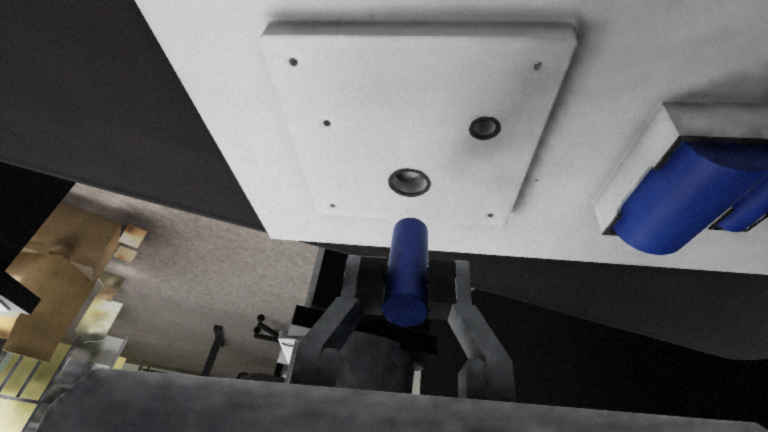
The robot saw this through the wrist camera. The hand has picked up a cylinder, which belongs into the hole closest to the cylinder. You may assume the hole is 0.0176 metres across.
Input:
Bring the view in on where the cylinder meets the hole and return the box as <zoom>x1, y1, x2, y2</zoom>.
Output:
<zoom>290, 90, 530, 330</zoom>
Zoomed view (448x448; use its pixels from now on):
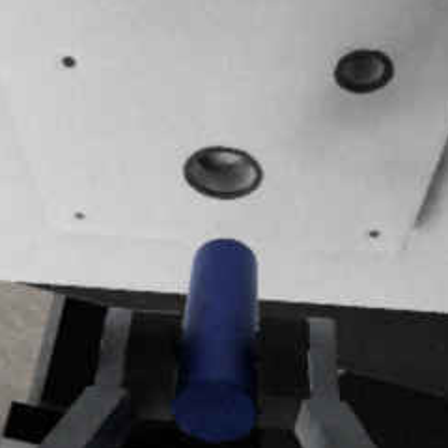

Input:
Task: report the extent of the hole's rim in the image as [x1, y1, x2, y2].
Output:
[191, 152, 255, 194]

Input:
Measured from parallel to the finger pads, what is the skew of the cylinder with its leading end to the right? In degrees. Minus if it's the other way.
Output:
0

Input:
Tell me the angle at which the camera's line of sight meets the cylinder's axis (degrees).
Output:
34

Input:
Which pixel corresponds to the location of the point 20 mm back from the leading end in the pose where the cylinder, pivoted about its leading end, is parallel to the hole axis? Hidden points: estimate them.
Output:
x=218, y=336

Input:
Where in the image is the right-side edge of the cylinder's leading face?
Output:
x=257, y=267

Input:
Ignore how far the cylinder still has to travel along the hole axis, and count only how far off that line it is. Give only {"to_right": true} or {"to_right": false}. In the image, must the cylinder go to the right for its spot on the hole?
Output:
{"to_right": false}

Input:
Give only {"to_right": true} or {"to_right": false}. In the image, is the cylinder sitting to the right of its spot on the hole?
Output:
{"to_right": true}

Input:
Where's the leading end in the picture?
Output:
x=224, y=264

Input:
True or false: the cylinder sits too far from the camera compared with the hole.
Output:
False

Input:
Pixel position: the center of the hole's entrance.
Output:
x=223, y=174

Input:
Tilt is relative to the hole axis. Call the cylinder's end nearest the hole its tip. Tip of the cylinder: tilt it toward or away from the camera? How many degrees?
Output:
Toward, 23°

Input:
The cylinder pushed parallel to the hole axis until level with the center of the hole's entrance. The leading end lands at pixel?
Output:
x=232, y=172

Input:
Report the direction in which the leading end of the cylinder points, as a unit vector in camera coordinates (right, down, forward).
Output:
[0.10, -0.52, 0.85]

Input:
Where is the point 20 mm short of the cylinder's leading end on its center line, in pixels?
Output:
x=221, y=314
